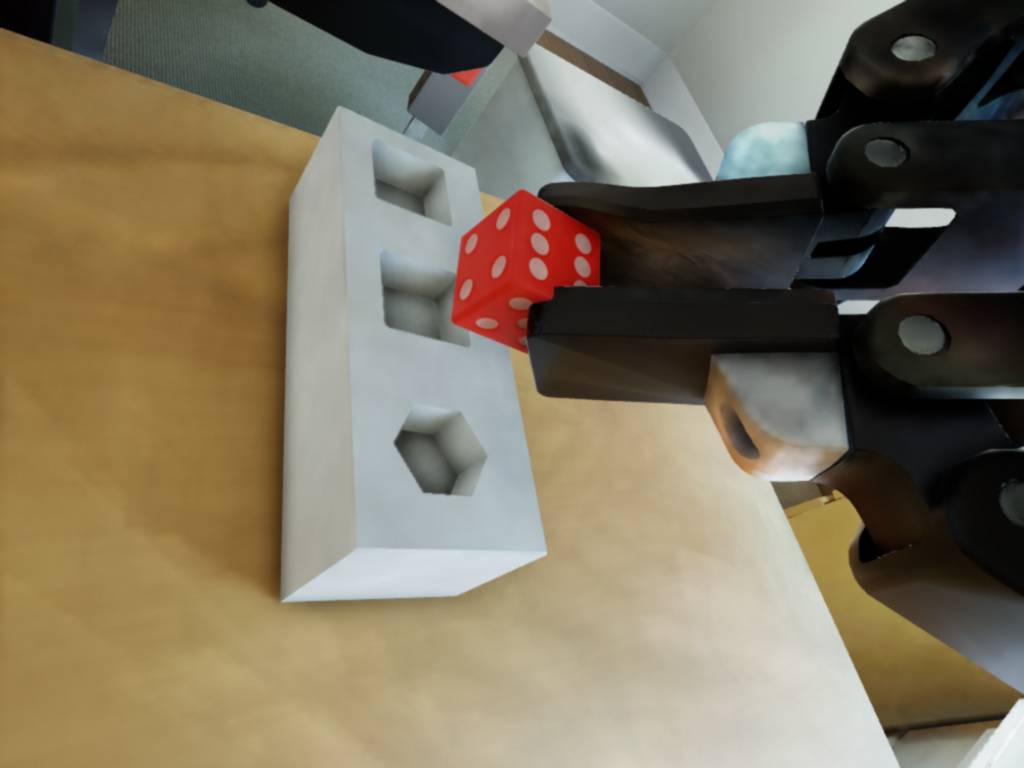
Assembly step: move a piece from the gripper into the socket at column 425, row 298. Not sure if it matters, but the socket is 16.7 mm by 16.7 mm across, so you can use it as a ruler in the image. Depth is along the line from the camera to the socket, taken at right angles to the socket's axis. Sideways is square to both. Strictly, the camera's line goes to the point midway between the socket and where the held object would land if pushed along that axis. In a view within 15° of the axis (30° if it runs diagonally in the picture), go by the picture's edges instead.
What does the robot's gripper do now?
Tilt the piece's tail end 8 degrees left and 10 degrees away from the camera, pivoting on its leading end. Twist it 7 degrees counterclockwise, as seen from its tail end. Shift the piece 8 mm left and 8 mm away from the camera. Then push it straight in.
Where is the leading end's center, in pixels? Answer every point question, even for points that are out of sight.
x=495, y=297
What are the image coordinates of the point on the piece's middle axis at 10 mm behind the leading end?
x=538, y=270
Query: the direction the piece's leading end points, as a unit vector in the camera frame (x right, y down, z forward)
[-0.61, 0.26, 0.75]
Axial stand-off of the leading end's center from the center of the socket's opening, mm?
16 mm
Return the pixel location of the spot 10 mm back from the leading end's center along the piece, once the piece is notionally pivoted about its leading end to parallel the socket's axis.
x=536, y=257
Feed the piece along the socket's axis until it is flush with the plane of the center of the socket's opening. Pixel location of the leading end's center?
x=439, y=352
